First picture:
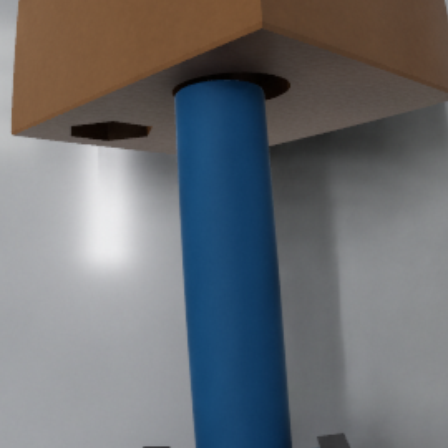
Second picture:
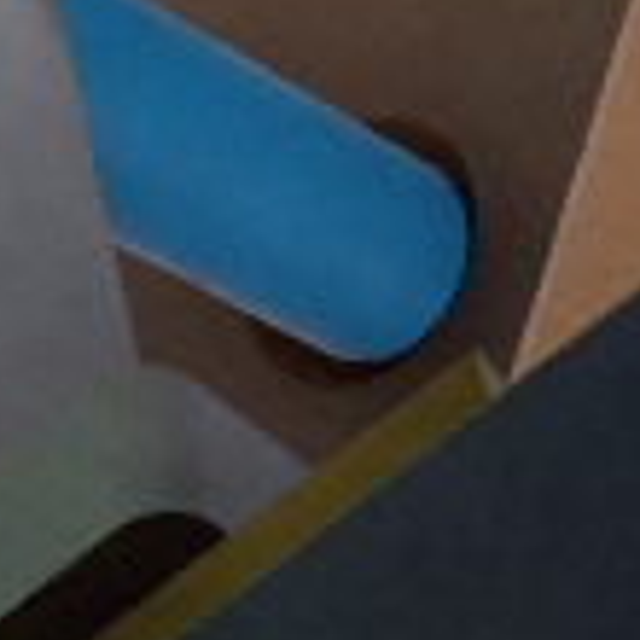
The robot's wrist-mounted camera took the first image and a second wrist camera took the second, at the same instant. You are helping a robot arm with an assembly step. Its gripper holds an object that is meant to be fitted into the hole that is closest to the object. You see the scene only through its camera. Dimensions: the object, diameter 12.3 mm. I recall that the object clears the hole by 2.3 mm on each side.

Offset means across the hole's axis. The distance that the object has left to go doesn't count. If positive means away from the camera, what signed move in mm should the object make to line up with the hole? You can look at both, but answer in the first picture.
+2.6 mm
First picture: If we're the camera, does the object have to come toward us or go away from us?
away from us
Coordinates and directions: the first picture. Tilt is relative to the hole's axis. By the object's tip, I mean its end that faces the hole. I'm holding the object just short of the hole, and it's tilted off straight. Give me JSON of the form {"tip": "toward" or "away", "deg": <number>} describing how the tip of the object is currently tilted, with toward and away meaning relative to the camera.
{"tip": "away", "deg": 2}
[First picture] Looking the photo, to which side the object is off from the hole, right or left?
Left
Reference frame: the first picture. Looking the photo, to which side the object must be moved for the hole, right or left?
Right
